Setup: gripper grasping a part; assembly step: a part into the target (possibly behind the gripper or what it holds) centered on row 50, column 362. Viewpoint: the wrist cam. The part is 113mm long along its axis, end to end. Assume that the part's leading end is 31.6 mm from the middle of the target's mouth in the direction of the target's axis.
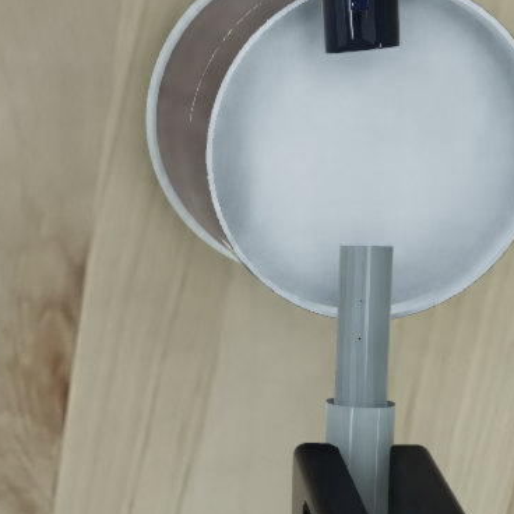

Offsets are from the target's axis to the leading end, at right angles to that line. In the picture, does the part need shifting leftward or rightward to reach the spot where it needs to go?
It needs shifting rightward.
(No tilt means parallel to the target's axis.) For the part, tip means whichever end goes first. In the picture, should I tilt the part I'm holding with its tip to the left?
Yes
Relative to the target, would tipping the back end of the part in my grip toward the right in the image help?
Yes
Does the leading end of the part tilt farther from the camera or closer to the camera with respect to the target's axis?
farther
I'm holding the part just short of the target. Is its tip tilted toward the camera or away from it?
Away from the camera.
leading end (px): [366, 245]
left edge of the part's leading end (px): [339, 245]
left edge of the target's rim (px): [330, 54]
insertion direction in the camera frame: [-0.10, -0.96, -0.26]
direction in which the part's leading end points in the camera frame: [0.02, -1.00, -0.09]
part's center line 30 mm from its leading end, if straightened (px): [375, 412]
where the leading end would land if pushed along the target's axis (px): [355, 51]
